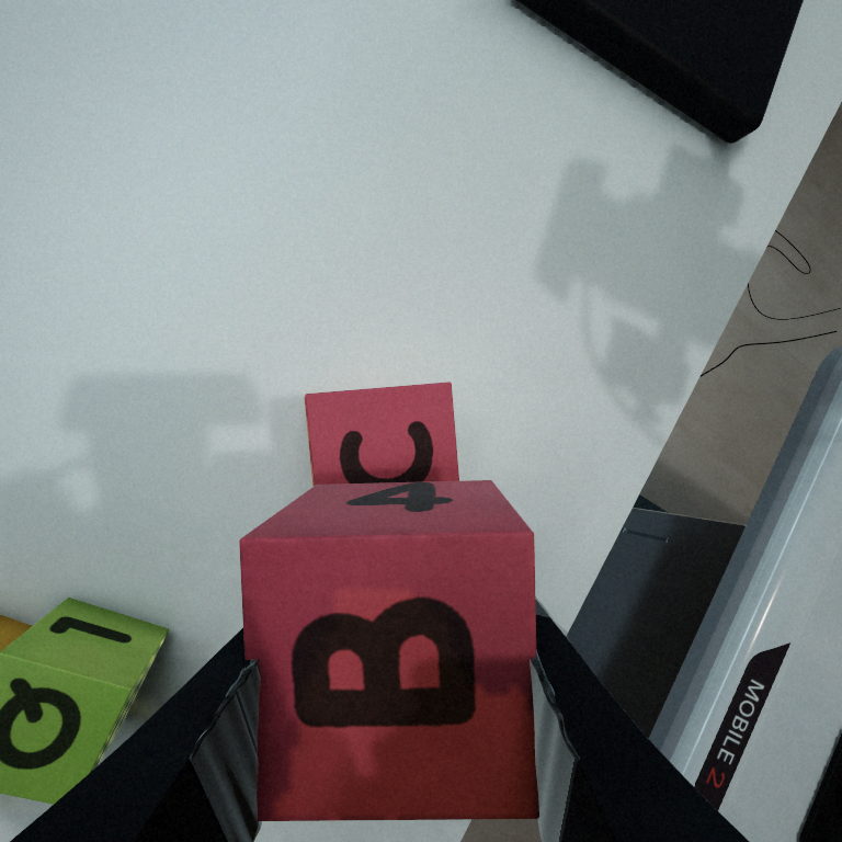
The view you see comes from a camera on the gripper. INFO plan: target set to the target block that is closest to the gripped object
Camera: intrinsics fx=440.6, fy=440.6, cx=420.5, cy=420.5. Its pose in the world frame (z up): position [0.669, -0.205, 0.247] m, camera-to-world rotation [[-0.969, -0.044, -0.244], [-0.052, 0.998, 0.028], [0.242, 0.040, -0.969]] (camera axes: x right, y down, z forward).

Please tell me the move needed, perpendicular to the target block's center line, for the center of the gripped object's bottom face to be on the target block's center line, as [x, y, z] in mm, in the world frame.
[2.2, -27.5, 0.0]

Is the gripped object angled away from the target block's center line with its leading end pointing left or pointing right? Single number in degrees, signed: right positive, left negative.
+15

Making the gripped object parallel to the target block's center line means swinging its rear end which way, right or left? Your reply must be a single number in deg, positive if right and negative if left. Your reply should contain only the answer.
+15

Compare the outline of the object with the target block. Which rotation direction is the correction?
Counterclockwise

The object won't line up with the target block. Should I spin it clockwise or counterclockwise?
Spin it 3° counterclockwise.

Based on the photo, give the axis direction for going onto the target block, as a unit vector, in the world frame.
[0.00, 0.00, -1.00]

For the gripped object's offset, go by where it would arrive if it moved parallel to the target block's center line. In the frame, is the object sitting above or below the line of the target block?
Below
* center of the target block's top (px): (388, 461)
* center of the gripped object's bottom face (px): (406, 569)
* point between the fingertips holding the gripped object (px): (400, 588)
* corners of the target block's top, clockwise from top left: (304, 393), (452, 381), (463, 522), (320, 546)
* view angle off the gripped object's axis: 21 degrees
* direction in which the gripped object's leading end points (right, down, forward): [0.02, -0.04, 1.00]
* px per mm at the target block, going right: 2.9

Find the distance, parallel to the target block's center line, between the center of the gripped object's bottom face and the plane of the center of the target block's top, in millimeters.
Hard to tell from nearly end-on: about 15 to 31 mm. A look from the side would settle it.
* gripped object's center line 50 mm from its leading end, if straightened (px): (466, 674)
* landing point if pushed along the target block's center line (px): (390, 541)
